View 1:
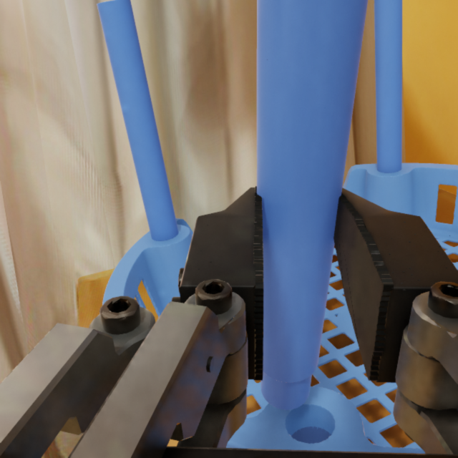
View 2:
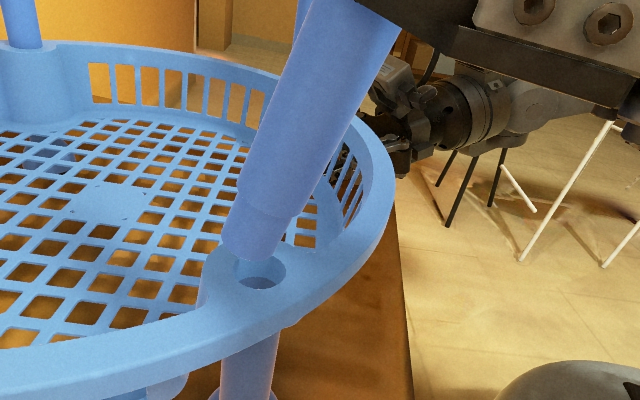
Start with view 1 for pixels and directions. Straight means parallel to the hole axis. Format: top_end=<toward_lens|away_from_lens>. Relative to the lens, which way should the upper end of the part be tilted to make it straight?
top_end=away_from_lens
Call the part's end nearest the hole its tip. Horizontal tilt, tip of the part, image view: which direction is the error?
Left
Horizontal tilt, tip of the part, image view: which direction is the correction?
Right
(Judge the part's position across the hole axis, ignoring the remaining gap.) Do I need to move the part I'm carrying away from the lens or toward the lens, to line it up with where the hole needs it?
I need to move it toward the lens.
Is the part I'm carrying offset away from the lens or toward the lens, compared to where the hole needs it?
It's offset away from the lens.
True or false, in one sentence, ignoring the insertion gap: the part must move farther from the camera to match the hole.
False, it must not move farther from the camera.
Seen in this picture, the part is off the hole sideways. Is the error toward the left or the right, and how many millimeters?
Toward the left, 7.8 mm
